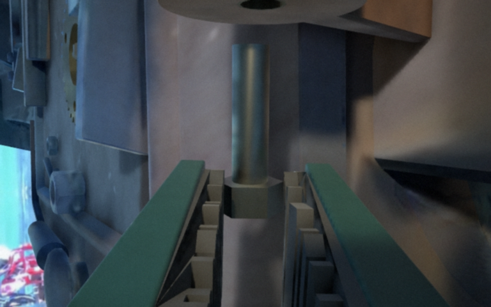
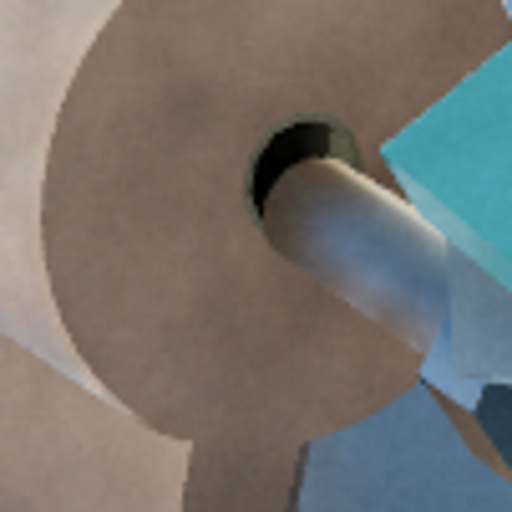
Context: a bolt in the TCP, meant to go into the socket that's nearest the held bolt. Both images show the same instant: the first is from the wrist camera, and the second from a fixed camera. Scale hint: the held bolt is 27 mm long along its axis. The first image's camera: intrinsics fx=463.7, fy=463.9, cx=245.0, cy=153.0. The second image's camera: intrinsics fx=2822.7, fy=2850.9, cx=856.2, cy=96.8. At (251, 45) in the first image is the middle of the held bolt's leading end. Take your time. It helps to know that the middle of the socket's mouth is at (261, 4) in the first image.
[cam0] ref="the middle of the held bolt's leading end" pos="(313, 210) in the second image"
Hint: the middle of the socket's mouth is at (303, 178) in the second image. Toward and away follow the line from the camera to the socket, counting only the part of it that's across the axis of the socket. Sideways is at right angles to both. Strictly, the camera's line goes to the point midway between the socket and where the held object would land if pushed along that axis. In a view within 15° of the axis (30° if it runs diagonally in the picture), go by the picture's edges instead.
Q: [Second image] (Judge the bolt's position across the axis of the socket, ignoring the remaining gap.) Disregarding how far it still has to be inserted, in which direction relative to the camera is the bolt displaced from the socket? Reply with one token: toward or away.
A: toward

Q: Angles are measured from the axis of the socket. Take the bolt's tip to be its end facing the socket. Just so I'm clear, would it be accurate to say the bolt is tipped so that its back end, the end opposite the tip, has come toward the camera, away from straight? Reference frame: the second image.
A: Yes
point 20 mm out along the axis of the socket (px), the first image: (261, 135)
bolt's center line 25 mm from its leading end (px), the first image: (249, 198)
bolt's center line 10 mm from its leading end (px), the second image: (402, 269)
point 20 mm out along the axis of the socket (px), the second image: (506, 276)
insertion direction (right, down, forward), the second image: [-0.65, -0.23, 0.72]
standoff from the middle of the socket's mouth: 6 mm
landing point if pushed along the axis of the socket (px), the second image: (259, 184)
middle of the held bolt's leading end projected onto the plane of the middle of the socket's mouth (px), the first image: (251, 8)

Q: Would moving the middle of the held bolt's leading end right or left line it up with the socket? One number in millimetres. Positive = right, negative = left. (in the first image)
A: 2
